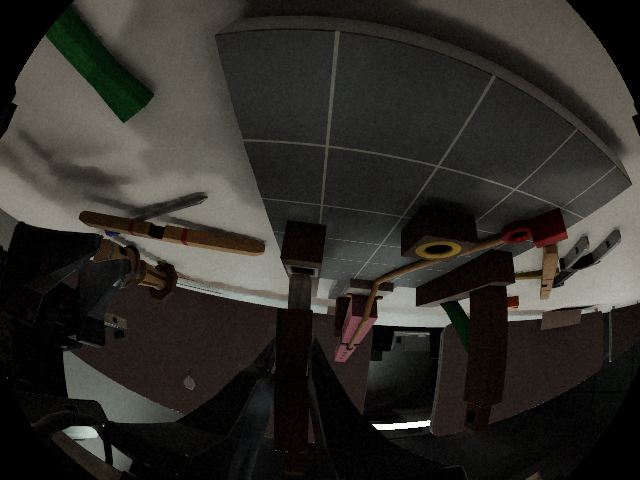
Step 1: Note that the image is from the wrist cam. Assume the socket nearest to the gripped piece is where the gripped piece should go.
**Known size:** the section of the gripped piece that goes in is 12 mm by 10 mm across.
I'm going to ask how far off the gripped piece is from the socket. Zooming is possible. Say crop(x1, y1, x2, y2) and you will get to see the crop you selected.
crop(200, 250, 360, 410)
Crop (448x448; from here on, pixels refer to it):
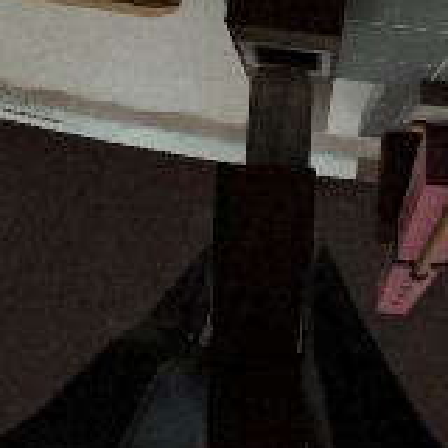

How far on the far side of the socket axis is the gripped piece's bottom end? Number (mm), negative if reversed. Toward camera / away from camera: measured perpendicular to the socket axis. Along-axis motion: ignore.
-4.7

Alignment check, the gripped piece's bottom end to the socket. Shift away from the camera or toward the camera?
away
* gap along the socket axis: 3.3 mm
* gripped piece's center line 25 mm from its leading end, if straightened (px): (262, 220)
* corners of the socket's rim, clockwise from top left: (251, 45), (318, 54), (317, 72), (257, 64)
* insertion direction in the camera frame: [0.12, -0.92, 0.37]
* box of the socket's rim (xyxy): [251, 45, 318, 72]
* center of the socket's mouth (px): (286, 59)
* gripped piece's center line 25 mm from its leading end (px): (276, 221)
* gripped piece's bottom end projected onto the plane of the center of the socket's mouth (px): (286, 53)
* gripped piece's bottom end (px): (283, 72)
